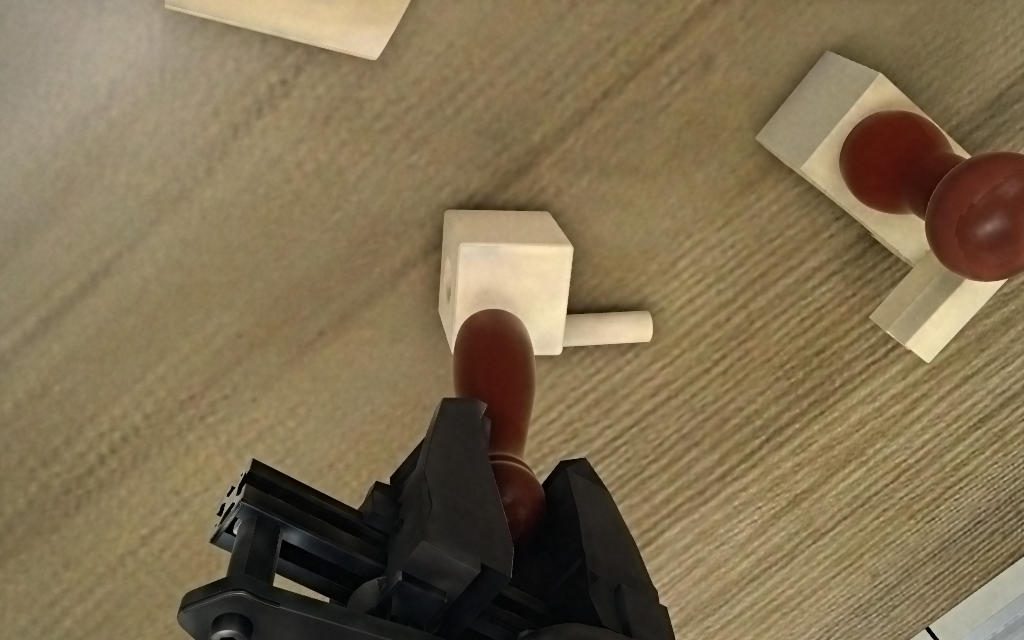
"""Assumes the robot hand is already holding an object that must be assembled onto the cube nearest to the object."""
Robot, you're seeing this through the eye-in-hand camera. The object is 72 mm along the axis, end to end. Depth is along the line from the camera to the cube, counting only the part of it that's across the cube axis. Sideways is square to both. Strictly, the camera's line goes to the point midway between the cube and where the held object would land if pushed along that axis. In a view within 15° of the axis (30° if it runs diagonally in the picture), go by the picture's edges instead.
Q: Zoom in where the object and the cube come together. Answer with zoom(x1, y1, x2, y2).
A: zoom(240, 160, 660, 580)
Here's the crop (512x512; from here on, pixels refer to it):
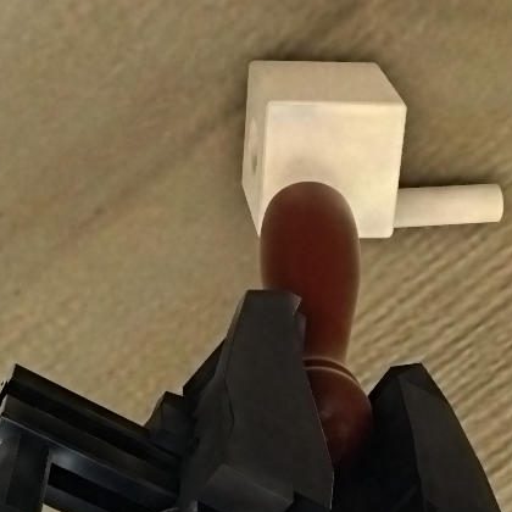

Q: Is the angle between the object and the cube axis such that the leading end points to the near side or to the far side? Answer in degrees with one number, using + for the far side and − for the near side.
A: 0

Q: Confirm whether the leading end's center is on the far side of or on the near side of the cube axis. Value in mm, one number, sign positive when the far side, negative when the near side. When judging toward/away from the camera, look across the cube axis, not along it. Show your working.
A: Leading end at (308, 218), cube at (332, 174)
Gap along the axis ≈ 11.4 mm
Pushed straight on, it lands at (298, 193)
Its miss has a component of 4.1 px to the far side
Scale that way ≈ 4.39 px/mm
Offset = 4.1 / 4.39 = 0.9 mm
Answer: 0.9

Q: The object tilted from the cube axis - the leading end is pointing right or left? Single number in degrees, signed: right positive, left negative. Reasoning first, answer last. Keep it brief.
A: Leading end at (308, 218)
50 mm back along its center line: (313, 371)
If it were straight, that would be at (361, 351)
The difference has a component of 52.1 px left
At about 6.17 px/mm, that's 52.1 / 6.17 = 8.4 mm
Its back end leans asin(8.4 / 50) = 10° that way, so its leading end points right
Answer: 10

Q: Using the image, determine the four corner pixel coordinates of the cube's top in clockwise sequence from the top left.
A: (267, 104), (409, 106), (393, 240), (258, 241)

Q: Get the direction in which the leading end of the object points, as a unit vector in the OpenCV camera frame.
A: [-0.03, -0.48, 0.87]

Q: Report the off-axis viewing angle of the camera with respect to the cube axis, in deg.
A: 26°

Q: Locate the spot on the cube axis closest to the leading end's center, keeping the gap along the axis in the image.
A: (343, 198)
